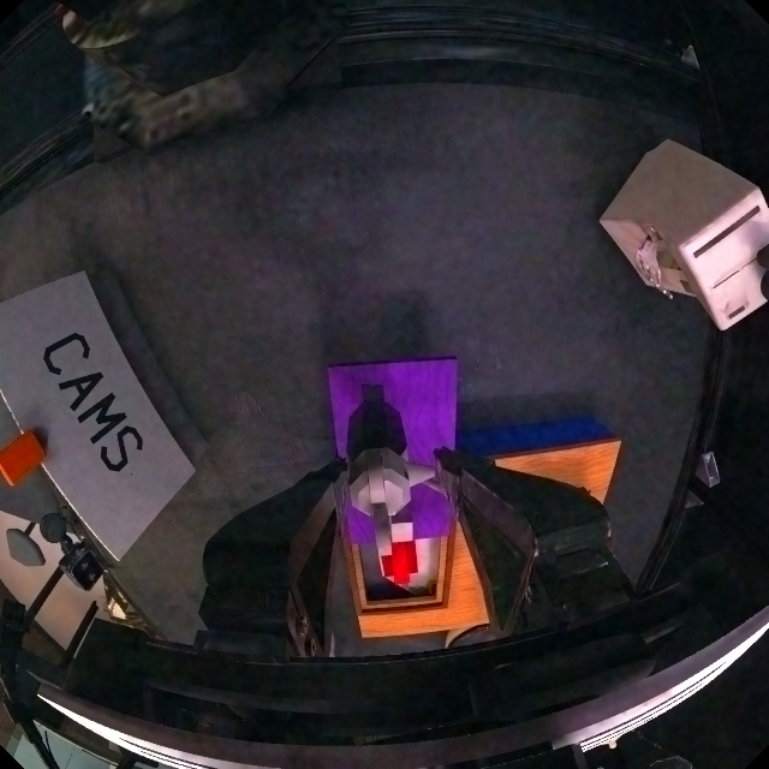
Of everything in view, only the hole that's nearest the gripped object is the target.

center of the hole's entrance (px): [373, 394]
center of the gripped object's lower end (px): [374, 405]
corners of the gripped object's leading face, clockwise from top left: [366, 399], [380, 398], [381, 411], [367, 412]
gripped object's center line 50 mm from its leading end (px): [377, 449]
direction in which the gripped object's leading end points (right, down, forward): [-0.05, -0.34, 0.94]
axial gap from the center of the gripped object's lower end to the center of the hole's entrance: 1.7 mm
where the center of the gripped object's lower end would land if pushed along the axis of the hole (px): [374, 404]
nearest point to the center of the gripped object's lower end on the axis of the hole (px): [373, 395]
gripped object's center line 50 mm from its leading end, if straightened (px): [377, 451]
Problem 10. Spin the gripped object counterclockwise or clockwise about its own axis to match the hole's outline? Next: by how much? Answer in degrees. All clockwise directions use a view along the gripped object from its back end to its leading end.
clockwise, 2 degrees
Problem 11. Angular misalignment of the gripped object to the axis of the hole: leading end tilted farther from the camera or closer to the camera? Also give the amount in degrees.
farther, 1 degree
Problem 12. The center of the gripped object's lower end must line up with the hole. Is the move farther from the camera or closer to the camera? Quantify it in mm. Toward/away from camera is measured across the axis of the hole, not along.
closer, 6.3 mm
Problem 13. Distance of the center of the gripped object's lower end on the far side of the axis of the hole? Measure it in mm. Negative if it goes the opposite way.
6.3
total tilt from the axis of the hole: 1 degree
